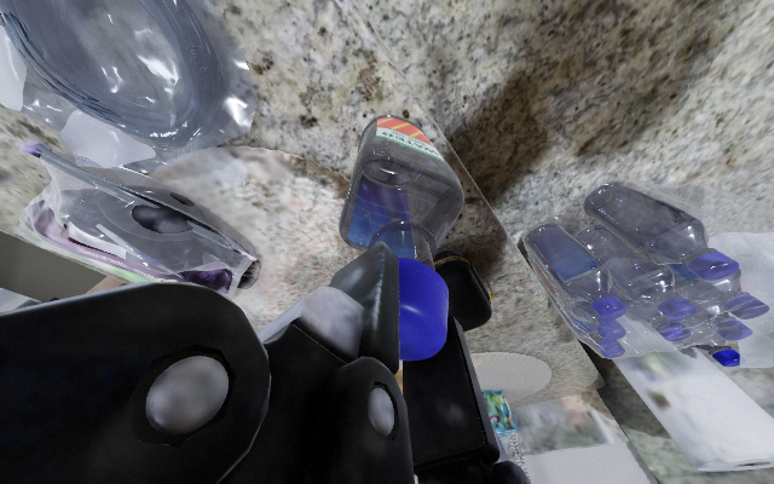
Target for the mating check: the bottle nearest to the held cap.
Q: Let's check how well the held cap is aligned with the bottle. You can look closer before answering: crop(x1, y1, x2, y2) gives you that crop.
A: crop(300, 180, 450, 330)
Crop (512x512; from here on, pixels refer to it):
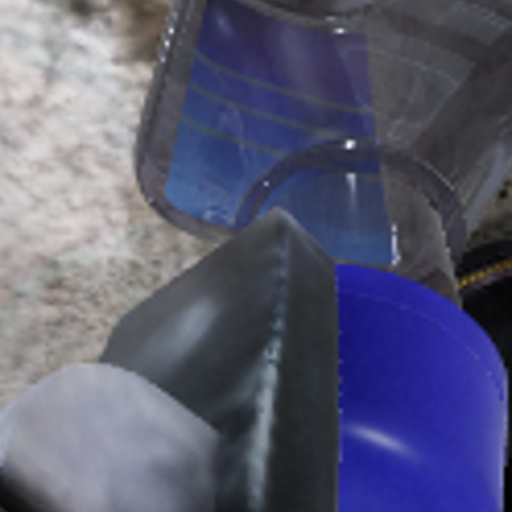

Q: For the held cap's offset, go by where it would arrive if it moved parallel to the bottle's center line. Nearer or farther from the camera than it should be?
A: nearer

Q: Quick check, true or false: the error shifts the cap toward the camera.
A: True

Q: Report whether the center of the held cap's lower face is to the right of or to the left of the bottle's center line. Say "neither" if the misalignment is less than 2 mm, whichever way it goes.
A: neither

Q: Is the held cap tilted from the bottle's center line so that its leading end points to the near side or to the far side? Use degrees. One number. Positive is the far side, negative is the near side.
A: 2

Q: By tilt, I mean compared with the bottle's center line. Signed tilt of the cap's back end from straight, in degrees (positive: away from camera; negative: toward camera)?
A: -2°
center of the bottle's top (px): [355, 322]
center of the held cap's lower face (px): [353, 374]
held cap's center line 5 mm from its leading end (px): [344, 413]
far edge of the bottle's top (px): [361, 390]
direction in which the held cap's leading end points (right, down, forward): [0.23, -0.59, 0.77]
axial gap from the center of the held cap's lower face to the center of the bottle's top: 12.4 mm
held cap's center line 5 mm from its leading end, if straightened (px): [357, 415]
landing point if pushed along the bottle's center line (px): [346, 290]
